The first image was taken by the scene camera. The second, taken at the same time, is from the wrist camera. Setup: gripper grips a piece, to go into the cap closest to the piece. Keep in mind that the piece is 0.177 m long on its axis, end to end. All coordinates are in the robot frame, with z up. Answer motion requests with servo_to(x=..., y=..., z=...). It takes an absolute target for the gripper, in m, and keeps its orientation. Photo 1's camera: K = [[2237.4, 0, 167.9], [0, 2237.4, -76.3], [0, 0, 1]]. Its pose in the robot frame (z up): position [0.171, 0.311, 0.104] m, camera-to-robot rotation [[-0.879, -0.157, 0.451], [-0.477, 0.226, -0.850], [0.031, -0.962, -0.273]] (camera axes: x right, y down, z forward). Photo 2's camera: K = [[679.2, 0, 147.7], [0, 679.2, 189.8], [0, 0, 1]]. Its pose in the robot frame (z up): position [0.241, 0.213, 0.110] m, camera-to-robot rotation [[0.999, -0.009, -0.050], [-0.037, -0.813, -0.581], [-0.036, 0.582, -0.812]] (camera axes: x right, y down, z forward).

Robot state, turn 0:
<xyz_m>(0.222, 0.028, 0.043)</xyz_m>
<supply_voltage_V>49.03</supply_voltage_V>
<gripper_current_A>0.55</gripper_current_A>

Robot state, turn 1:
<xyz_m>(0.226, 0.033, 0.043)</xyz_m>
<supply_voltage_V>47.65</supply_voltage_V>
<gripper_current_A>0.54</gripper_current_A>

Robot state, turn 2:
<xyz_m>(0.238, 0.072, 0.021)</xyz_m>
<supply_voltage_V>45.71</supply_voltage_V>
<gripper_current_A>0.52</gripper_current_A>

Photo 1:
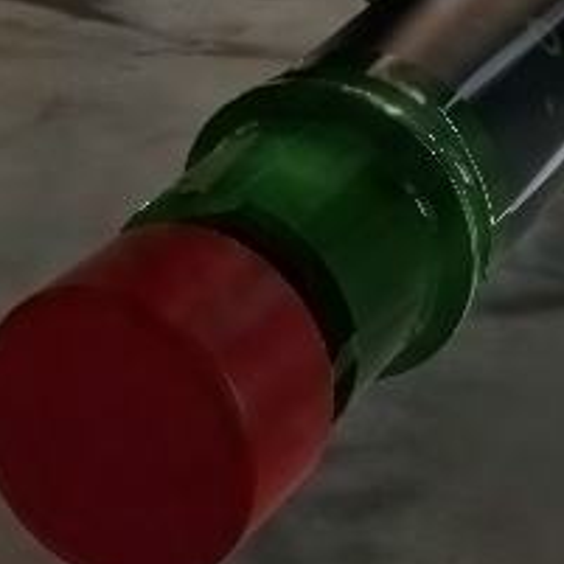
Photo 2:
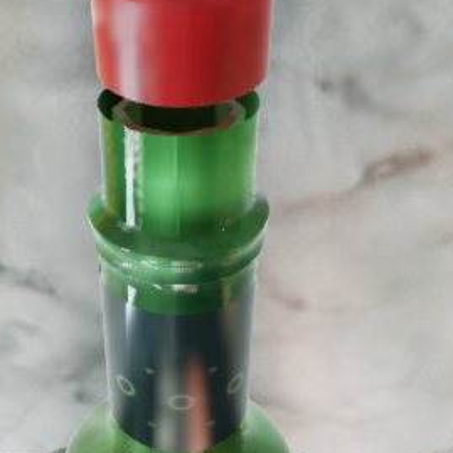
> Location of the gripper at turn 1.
(0.226, 0.033, 0.043)
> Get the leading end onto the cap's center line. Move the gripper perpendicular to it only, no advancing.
servo_to(x=0.239, y=0.072, z=0.019)
